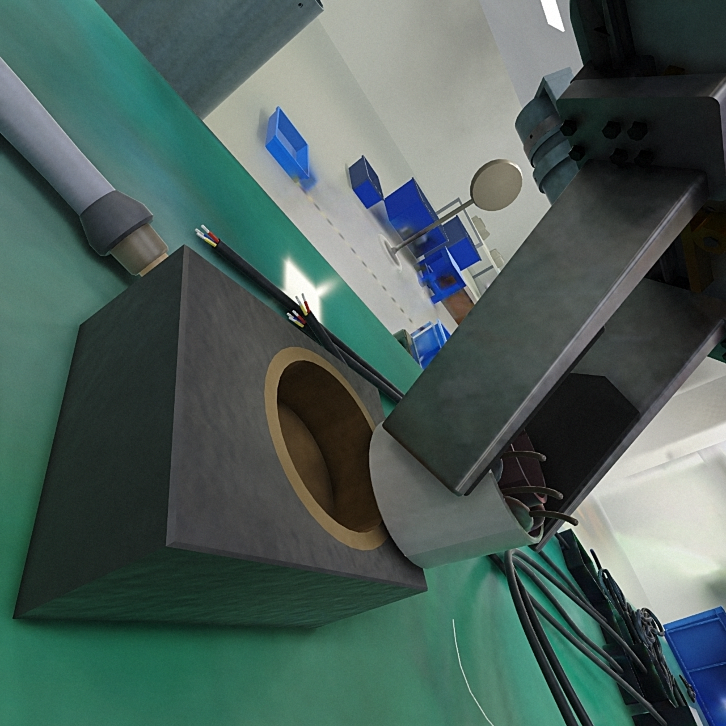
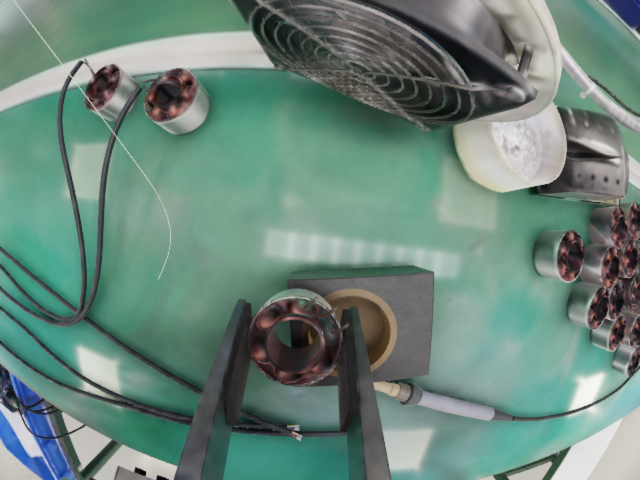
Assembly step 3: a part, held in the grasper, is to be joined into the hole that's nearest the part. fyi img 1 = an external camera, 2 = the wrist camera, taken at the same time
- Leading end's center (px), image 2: x=297, y=327
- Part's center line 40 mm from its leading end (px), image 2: x=294, y=348
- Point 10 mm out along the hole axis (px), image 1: x=368, y=426
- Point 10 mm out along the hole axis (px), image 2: x=352, y=342
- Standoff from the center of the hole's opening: 3.7 mm
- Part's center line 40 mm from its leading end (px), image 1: x=536, y=449
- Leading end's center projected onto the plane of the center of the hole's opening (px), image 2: x=297, y=325
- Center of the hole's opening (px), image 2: x=350, y=335
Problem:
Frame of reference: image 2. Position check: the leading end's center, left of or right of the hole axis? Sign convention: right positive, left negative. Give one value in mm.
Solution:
-30.1
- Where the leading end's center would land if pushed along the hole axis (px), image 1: x=399, y=495
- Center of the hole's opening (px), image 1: x=338, y=441
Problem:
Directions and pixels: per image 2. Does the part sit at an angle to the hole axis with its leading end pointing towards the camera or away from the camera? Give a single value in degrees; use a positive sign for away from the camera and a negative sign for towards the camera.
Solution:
5
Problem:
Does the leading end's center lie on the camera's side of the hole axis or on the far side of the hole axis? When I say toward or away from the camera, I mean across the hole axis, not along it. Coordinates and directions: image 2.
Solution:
Camera's side
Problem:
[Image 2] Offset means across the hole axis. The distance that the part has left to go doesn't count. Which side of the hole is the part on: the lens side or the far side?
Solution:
the lens side
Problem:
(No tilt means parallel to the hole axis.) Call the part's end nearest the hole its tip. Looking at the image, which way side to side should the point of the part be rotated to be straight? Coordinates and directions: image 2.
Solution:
Right
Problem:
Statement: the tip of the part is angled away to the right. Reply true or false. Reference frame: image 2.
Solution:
false
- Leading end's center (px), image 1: x=409, y=490
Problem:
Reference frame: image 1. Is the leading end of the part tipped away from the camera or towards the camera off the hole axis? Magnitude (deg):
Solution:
Away, 4°
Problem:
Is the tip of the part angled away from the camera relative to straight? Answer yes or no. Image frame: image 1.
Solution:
yes
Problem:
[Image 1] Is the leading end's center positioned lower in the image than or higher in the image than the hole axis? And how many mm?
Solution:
Lower, 21.1 mm
